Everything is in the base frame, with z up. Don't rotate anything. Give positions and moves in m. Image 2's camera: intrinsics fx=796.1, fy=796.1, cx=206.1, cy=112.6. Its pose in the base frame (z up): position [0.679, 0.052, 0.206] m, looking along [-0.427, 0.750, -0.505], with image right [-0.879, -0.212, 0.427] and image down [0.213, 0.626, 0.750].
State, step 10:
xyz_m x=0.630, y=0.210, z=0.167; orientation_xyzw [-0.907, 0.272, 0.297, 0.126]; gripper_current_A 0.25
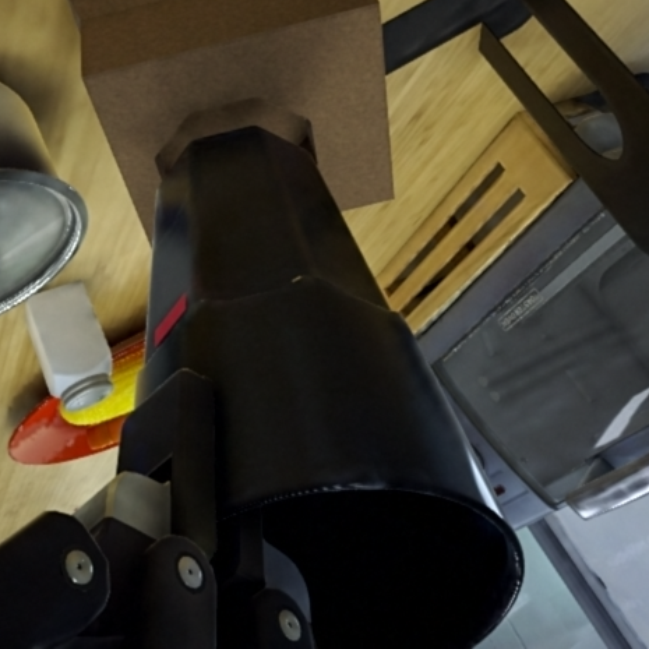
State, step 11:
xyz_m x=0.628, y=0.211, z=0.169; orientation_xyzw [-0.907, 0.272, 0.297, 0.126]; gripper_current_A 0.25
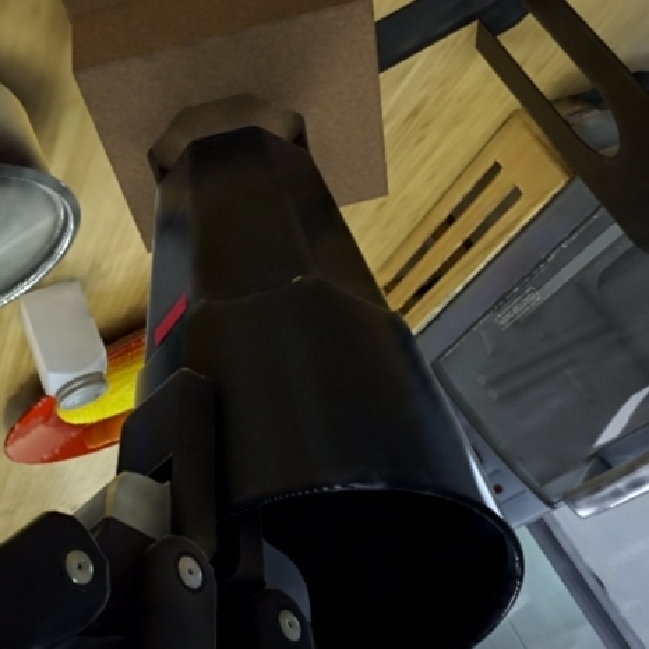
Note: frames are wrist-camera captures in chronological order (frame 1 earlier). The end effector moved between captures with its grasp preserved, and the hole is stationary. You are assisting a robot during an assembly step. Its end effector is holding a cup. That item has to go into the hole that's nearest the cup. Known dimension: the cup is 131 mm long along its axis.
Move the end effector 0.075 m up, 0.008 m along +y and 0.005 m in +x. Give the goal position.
x=0.633, y=0.219, z=0.244

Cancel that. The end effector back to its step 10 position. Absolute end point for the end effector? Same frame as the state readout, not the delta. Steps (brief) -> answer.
Now at x=0.628, y=0.211, z=0.169
Move by x=0.002, y=-0.001, z=-0.002
x: 0.628 + 0.002 = 0.630
y: 0.211 - 0.001 = 0.210
z: 0.169 - 0.002 = 0.167
Final answer: x=0.630, y=0.210, z=0.167

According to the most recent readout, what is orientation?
[-0.907, 0.272, 0.297, 0.126]

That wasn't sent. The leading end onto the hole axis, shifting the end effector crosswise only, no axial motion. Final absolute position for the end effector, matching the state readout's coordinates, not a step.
x=0.625, y=0.221, z=0.172
